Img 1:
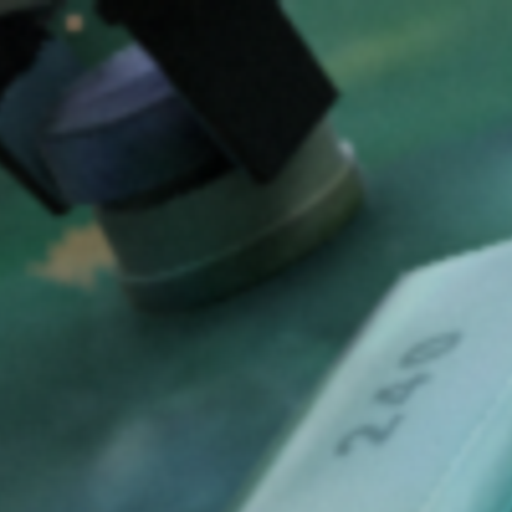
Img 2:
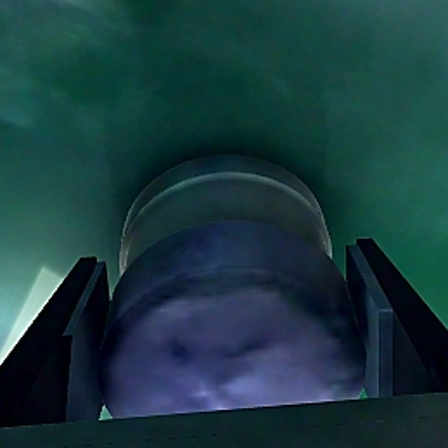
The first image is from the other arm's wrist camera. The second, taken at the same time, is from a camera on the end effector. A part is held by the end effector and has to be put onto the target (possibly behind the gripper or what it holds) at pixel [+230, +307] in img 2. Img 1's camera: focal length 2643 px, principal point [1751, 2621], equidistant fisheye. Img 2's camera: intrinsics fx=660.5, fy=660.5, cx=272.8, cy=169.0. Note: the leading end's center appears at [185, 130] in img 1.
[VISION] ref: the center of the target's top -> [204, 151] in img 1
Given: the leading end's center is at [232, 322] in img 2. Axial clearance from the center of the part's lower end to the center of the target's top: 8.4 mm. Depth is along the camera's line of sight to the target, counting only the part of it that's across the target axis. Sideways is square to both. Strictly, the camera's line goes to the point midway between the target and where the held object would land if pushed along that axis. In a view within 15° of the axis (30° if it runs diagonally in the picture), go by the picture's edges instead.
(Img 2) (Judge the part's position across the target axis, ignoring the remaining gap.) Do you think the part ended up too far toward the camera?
Yes

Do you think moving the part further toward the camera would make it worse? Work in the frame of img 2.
Yes

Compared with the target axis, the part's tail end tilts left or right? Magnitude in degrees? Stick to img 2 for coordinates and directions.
Left, 2 deg

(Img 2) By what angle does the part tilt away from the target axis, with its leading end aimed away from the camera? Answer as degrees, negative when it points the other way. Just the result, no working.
1
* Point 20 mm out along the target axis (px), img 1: [175, 88]
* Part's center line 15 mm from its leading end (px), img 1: [163, 83]
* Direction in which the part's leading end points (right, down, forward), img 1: [-0.02, 0.16, 0.99]
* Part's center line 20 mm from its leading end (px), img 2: [234, 382]
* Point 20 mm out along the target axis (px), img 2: [235, 363]
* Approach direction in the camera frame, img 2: [-0.11, -0.50, 0.86]
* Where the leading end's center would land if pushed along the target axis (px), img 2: [230, 300]
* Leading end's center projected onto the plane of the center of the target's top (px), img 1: [197, 156]

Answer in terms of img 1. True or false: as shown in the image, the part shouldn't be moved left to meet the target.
True

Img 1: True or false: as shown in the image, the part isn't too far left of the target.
False
